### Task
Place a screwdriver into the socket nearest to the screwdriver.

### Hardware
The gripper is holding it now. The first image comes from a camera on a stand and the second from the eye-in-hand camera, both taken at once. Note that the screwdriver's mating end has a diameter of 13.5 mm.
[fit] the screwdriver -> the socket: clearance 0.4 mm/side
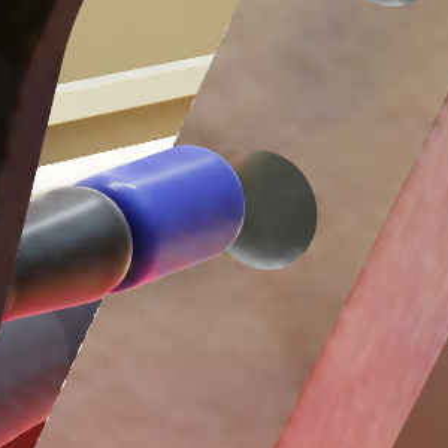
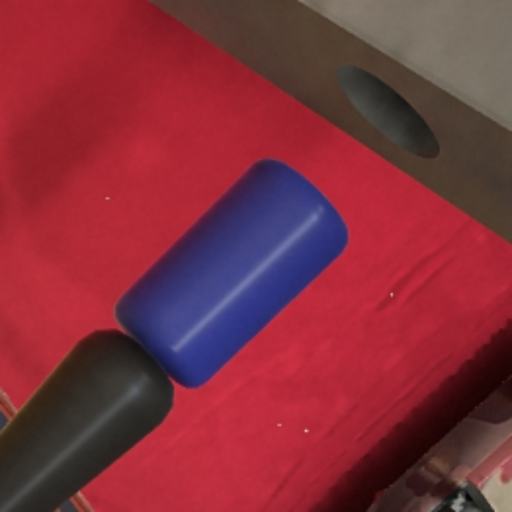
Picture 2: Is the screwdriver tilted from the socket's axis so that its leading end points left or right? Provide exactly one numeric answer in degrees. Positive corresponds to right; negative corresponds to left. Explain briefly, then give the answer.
Leading end at (309, 195)
30 mm back along its center line: (108, 395)
If it were straight, that would be at (111, 398)
The difference has a component of 4.3 px left
At about 9.14 px/mm, that's 4.3 / 9.14 = 0.5 mm
Its tail end leans asin(0.5 / 30) = 1° that way, so its leading end points right
Answer: 1
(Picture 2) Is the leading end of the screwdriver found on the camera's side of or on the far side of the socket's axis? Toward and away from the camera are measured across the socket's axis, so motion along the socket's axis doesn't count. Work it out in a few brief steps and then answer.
Picture 2: leading end at (309, 195), socket at (387, 112)
Picture 1: leading end at (199, 200), socket at (262, 210)
Let g be the gap along the axis, d the offset away from picture 2's camera, and s the offset to the right in picture 2
s ≈ 0.3 mm
In picture 2 it looks 11.0 mm out along the axis: 0.96 g + 0.28 d = 11.0
In picture 1 it looks -3.7 mm across the axis (down is positive): 0.98 d - 0.2 s = -3.7
Solving: g = 12.5 mm, d = -3.7 mm
Answer: camera's side
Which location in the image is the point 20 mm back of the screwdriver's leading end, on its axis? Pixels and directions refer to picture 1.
(113, 231)
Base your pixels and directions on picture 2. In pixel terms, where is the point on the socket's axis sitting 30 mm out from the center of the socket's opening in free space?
(189, 315)
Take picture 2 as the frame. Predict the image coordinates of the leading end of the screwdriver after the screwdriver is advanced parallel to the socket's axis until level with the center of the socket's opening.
(396, 106)
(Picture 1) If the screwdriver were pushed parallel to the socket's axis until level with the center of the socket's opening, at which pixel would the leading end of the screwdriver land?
(247, 182)
